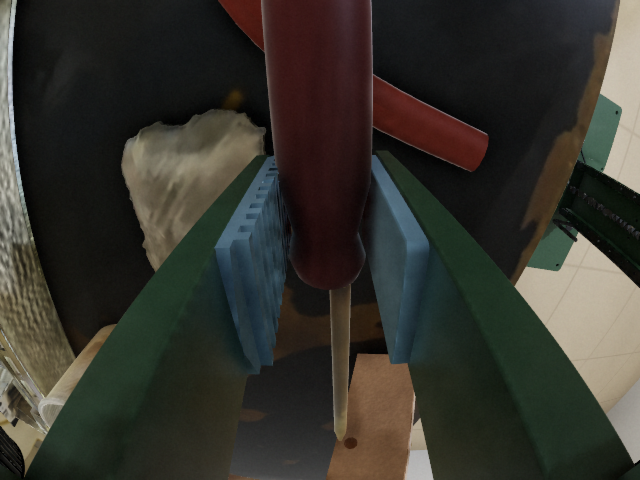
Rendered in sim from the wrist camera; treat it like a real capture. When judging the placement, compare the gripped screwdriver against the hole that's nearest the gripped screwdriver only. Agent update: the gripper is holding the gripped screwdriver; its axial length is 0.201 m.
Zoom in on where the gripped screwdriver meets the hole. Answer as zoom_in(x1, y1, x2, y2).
zoom_in(290, 380, 390, 480)
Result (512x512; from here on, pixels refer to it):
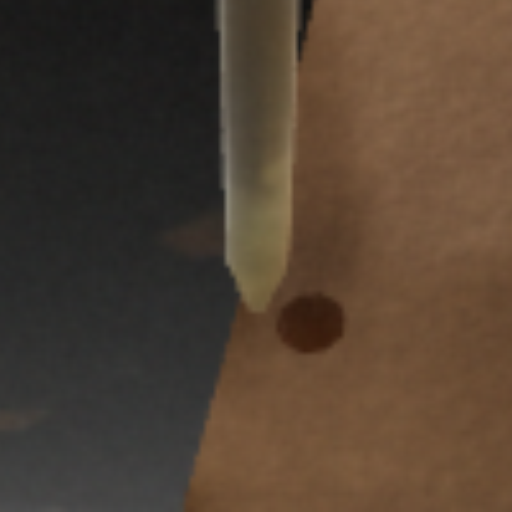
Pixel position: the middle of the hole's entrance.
[311, 323]
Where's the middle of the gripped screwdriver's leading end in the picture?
[257, 304]
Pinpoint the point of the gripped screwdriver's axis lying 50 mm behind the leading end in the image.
[253, 73]
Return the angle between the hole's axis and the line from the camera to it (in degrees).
26°
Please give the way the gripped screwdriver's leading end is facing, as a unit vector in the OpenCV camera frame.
[0.05, 0.84, 0.54]
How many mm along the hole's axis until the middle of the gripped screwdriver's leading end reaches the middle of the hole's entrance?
5.4 mm
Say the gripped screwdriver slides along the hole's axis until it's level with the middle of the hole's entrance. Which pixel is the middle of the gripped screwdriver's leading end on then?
[265, 325]
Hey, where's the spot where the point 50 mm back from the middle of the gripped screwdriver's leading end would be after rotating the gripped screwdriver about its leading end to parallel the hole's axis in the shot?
[164, 48]
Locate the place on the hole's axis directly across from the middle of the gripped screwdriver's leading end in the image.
[304, 302]
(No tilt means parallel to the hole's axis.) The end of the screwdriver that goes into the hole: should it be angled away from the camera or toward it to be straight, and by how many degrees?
Toward the camera, 5°
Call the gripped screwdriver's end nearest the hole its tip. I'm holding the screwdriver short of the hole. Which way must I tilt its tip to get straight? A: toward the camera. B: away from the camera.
A
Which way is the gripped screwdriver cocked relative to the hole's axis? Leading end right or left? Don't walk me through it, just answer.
Left
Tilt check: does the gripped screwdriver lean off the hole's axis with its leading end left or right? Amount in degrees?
Left, 7°
